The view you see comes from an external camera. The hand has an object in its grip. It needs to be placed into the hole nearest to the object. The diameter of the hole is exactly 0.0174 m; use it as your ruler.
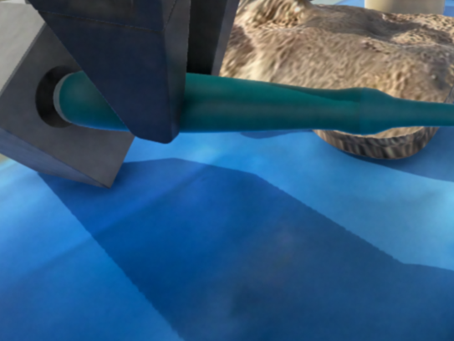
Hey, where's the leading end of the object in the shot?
(68, 97)
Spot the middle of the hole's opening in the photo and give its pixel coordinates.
(63, 96)
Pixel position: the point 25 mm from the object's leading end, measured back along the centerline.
(148, 101)
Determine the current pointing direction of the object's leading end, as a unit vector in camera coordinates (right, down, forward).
[-0.97, -0.05, 0.25]
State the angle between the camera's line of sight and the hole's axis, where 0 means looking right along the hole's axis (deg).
43°
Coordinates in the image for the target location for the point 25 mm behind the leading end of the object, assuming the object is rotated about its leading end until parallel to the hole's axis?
(142, 110)
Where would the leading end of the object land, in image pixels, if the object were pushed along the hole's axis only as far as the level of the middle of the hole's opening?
(63, 96)
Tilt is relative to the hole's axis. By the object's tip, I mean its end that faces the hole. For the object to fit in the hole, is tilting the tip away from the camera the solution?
Yes
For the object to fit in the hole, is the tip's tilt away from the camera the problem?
No
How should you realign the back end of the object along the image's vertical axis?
Tilt it down
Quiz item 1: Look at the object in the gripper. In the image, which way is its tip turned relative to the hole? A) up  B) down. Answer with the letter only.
B
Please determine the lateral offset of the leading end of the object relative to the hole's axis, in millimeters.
0.2 mm
